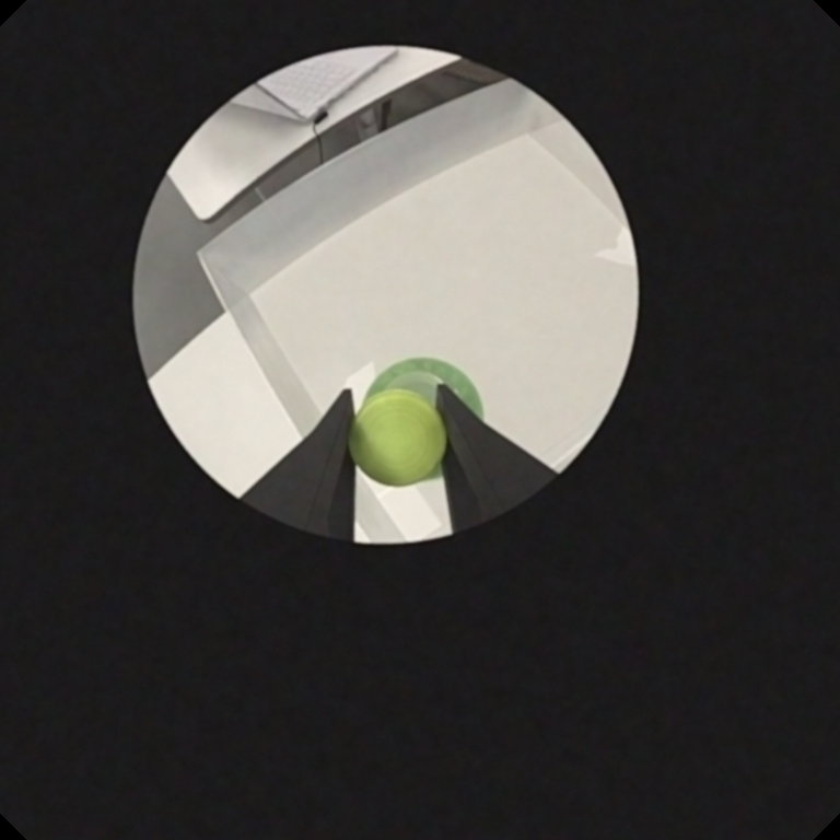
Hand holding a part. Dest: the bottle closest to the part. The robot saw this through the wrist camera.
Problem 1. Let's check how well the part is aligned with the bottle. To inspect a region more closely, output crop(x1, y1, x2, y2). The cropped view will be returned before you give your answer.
crop(280, 370, 500, 590)
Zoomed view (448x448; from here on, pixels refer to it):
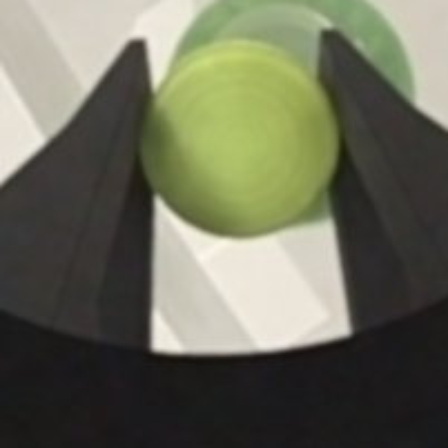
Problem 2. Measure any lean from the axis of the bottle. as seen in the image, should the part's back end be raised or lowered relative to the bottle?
it should be raised.
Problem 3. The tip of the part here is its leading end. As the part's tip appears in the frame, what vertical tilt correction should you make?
Tip tilted down
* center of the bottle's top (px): (274, 69)
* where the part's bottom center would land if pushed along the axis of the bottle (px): (252, 142)
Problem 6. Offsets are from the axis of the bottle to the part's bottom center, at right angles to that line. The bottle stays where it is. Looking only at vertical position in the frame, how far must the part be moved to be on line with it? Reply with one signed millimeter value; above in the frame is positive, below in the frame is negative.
+13.5 mm
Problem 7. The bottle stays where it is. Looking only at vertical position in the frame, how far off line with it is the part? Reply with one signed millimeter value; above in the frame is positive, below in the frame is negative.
-13.5 mm
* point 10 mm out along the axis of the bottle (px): (269, 61)
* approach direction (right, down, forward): [0.07, 0.11, 0.99]
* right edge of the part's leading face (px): (332, 133)
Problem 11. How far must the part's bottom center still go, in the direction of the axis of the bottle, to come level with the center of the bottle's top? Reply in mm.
Hard to tell when looking along the axis: probably 6 to 22 mm. A look from the side would help.
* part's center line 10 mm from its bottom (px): (239, 143)
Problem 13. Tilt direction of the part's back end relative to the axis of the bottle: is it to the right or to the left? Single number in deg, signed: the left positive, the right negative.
-8
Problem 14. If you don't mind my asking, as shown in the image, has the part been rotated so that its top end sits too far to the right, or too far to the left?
Its top end sits 8° too far to the right.
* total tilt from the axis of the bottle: 13 degrees
